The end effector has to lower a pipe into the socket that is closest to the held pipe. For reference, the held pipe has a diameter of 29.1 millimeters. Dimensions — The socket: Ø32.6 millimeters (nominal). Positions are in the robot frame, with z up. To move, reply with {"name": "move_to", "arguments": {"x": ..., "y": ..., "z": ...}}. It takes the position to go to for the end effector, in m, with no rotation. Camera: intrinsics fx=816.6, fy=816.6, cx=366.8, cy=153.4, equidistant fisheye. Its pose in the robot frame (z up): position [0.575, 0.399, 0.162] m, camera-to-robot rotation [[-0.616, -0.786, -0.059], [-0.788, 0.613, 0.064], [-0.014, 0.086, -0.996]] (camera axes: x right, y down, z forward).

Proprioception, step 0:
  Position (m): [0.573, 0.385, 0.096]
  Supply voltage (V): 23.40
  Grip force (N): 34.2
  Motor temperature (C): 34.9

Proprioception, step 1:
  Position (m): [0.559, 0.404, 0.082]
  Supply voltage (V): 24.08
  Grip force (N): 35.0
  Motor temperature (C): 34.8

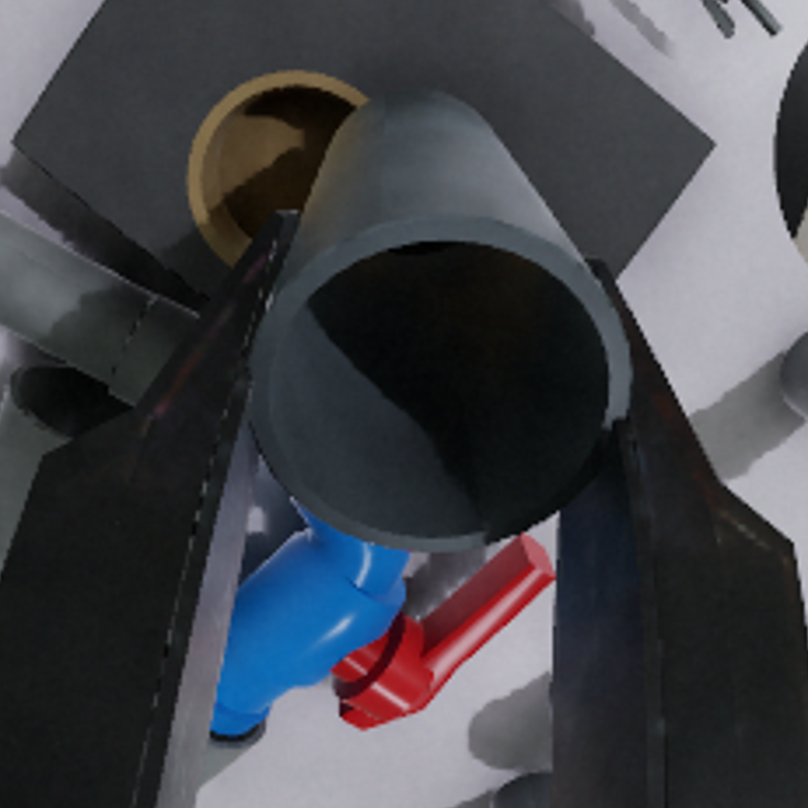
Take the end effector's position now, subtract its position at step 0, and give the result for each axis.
[-0.014, 0.019, -0.014]
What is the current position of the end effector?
[0.559, 0.404, 0.082]
